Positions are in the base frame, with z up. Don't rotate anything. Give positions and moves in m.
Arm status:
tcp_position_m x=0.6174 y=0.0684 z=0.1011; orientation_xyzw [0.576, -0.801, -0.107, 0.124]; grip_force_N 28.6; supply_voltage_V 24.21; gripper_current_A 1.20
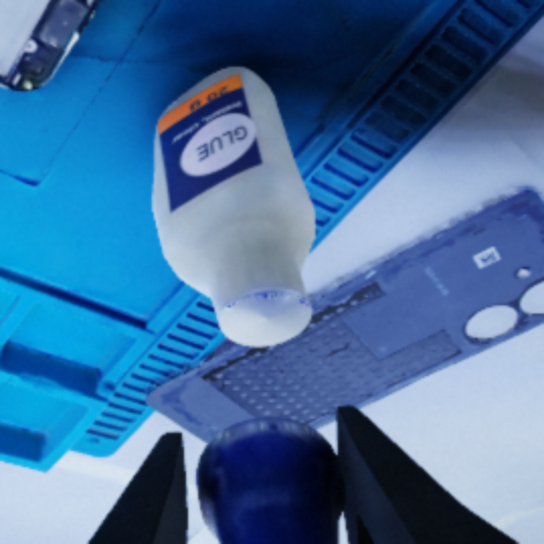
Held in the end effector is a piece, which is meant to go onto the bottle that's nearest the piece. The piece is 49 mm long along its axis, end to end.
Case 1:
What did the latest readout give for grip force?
28.6 N

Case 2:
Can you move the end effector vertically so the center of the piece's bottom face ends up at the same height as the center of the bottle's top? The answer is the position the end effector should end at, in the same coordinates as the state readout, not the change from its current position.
x=0.6174 y=0.0684 z=0.0760

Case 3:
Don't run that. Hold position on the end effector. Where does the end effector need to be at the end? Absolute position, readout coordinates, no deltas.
x=0.6174 y=0.0684 z=0.1011
